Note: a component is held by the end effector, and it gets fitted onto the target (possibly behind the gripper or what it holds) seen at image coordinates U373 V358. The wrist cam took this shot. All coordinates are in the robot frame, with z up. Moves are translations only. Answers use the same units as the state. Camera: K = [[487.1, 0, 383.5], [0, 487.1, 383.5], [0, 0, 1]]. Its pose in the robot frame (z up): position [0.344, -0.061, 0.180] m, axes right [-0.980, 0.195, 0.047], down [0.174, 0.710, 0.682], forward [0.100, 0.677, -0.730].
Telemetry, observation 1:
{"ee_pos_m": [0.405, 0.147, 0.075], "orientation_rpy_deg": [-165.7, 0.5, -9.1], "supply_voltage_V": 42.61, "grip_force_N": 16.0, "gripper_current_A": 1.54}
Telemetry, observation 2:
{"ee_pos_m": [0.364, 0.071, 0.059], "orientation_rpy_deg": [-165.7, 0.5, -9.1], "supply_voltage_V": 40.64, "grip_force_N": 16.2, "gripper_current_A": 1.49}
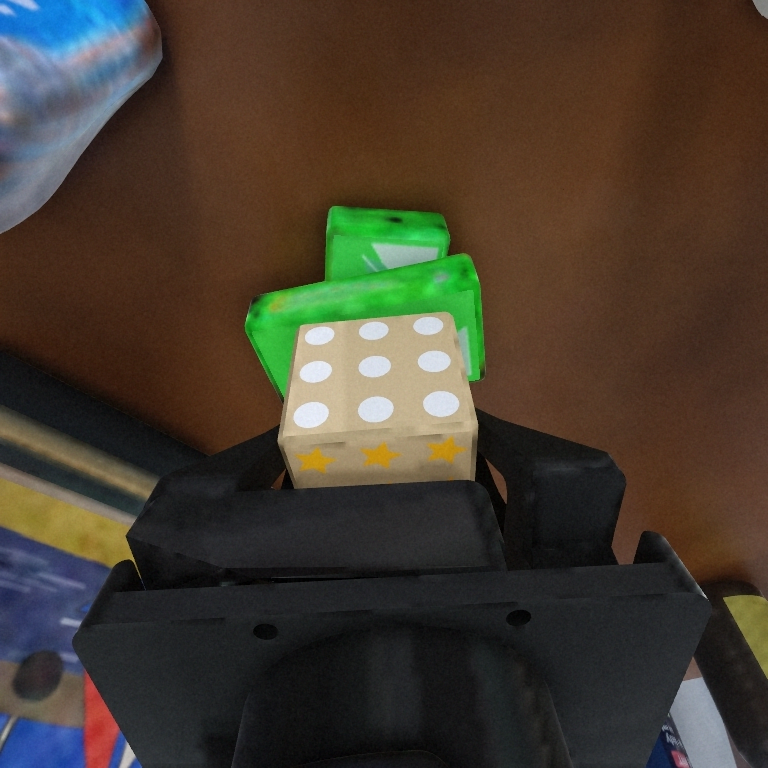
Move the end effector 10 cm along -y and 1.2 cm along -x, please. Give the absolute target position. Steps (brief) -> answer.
Now at [0.364, 0.071, 0.059]
Move by [-0.012, -0.100, 0.000]
x: 0.364 - 0.012 = 0.352
y: 0.071 - 0.100 = -0.029
z: 0.059 + 0.000 = 0.059
So: [0.352, -0.029, 0.059]
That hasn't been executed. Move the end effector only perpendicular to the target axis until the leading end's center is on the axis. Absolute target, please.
[0.366, 0.067, 0.059]
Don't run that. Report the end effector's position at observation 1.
[0.405, 0.147, 0.075]
